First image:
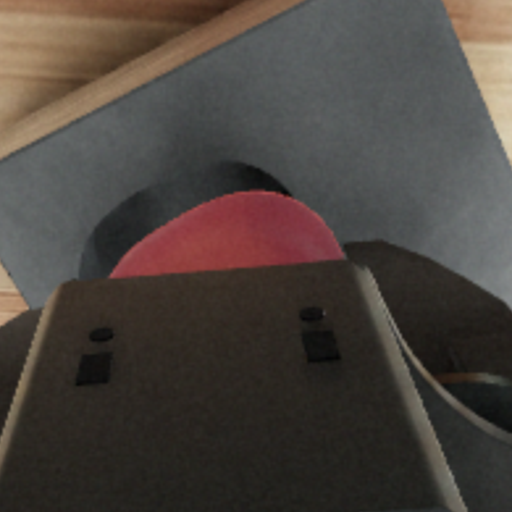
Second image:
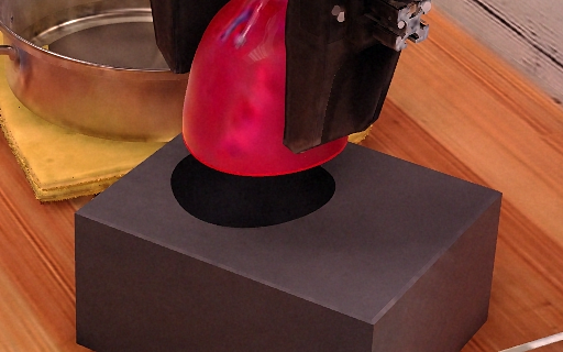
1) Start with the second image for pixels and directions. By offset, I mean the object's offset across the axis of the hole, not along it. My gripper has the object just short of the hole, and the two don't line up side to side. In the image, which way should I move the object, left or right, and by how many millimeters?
Left, 3 mm
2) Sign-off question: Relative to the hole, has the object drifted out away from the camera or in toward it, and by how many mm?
In toward the camera, 4 mm
